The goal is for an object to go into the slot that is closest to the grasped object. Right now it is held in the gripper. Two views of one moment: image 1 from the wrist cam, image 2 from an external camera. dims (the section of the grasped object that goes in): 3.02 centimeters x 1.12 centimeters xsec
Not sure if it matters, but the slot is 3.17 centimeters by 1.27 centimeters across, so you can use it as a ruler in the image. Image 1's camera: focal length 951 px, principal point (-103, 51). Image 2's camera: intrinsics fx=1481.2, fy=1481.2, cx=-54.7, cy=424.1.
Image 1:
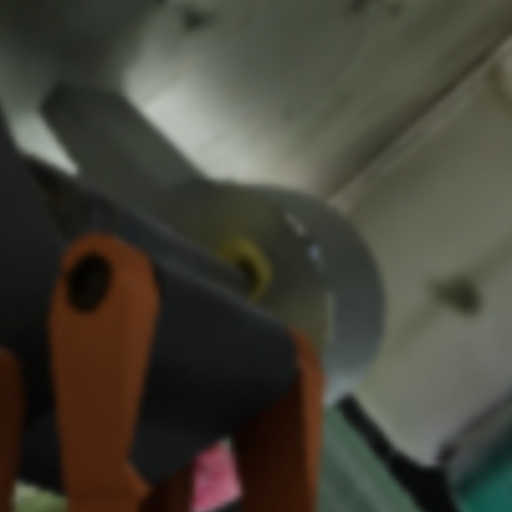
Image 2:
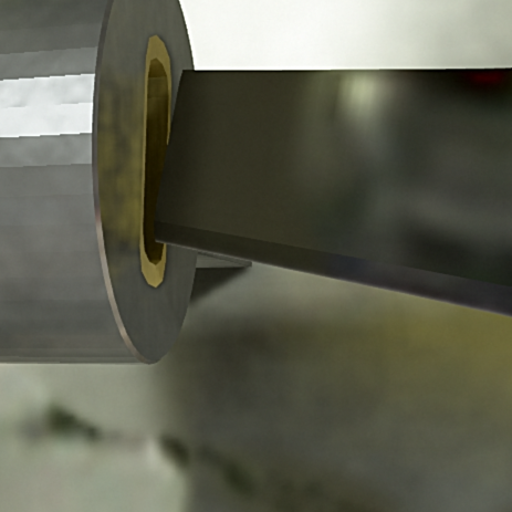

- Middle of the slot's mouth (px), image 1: (209, 300)
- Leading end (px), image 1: (202, 302)
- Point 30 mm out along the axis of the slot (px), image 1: (146, 304)
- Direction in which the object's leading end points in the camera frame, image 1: [0.71, 0.32, 0.62]
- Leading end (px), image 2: (170, 156)
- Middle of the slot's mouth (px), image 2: (156, 162)
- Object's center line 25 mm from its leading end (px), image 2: (334, 172)
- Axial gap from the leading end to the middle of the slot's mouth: 2.2 mm
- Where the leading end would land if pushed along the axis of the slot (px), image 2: (156, 156)
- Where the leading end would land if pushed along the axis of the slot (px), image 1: (206, 301)
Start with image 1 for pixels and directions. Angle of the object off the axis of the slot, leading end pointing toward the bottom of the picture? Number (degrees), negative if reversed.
11
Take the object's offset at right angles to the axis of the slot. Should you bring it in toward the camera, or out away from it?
In toward the camera
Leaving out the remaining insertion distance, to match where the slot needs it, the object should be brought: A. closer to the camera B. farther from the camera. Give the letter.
A
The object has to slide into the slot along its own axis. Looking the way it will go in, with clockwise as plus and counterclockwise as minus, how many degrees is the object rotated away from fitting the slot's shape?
+15°
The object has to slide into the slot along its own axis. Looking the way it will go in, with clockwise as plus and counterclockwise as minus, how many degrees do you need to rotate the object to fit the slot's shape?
-15°
